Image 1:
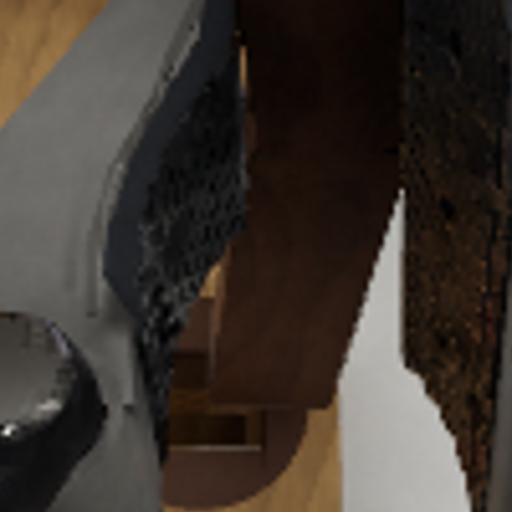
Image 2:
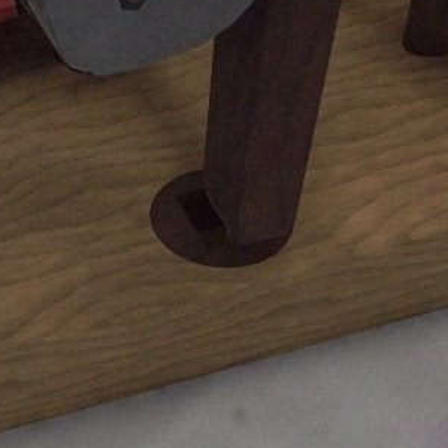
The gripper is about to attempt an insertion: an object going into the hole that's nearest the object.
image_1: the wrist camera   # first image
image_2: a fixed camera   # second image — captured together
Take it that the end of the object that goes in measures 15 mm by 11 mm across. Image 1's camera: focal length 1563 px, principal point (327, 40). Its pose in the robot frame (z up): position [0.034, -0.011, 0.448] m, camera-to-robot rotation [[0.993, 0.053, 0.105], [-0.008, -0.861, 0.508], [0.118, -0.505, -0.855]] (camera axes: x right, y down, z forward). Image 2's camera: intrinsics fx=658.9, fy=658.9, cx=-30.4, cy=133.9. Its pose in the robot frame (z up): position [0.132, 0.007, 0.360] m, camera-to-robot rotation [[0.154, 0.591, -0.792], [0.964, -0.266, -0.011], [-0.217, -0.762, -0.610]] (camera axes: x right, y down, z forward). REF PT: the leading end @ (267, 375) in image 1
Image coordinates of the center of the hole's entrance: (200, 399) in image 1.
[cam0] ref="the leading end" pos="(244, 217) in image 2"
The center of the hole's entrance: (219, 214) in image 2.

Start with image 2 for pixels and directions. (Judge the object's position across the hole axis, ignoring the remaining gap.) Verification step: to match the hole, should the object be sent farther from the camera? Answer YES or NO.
YES
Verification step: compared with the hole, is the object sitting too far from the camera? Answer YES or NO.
NO
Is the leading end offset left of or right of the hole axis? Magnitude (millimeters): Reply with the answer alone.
Right, 5 mm
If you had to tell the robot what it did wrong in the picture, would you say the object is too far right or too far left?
I'd say it's too far right.
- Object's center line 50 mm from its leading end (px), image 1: (311, 181)
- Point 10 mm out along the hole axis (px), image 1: (204, 374)
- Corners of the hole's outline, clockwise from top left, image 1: (140, 352), (263, 356), (262, 447), (135, 444)
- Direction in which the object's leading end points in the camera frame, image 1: [-0.12, 0.56, 0.82]
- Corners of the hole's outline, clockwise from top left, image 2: (176, 196), (229, 182), (266, 234), (208, 250)
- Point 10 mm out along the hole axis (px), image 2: (220, 180)
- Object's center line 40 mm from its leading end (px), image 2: (270, 37)
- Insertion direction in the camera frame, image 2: [0.22, 0.76, 0.61]
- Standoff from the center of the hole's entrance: 7 mm
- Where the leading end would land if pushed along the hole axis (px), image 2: (243, 240)
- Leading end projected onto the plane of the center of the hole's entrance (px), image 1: (262, 392)
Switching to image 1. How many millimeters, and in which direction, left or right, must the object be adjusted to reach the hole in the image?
8 mm, left
